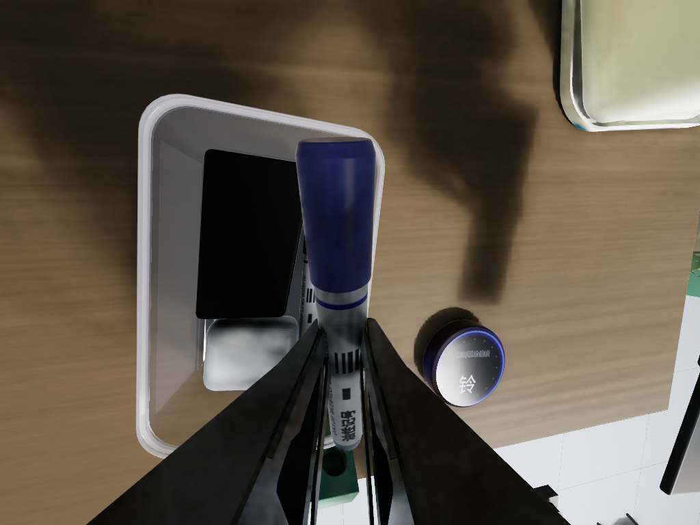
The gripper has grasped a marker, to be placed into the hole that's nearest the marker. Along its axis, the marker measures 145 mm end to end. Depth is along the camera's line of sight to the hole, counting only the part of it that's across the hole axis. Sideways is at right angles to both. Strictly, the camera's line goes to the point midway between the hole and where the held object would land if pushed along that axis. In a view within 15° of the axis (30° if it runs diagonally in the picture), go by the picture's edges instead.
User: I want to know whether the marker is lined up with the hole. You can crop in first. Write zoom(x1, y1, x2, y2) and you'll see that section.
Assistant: zoom(260, 350, 420, 510)
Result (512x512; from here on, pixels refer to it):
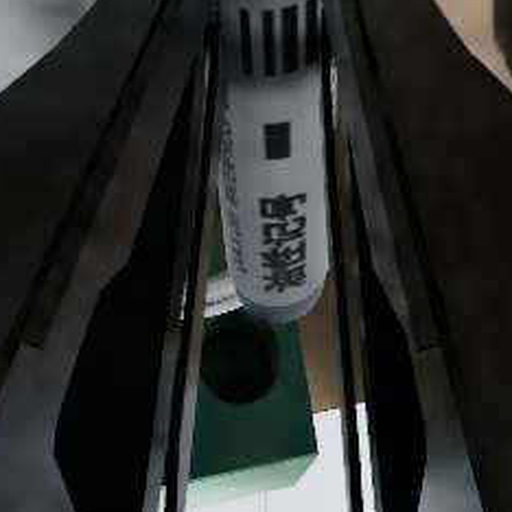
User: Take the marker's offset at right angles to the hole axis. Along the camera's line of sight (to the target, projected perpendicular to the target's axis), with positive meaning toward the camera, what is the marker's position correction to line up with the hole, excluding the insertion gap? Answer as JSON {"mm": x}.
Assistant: {"mm": -3.1}
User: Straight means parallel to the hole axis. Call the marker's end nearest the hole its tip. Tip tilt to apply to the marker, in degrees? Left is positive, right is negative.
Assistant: +12°
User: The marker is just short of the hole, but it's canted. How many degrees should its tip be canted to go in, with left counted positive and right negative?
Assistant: +12°
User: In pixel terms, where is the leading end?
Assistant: (279,277)
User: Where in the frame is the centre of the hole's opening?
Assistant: (239,355)
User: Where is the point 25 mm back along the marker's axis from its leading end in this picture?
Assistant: (275,197)
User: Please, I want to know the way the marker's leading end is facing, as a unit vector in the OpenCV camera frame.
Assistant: [0.02, 0.86, 0.52]
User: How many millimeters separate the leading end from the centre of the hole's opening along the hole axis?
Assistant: 53.3 mm
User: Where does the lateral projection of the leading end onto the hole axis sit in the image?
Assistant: (283,256)
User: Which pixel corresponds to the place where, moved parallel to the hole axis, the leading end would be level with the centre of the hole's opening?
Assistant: (236,374)
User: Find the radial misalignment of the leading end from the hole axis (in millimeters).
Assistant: 3.2
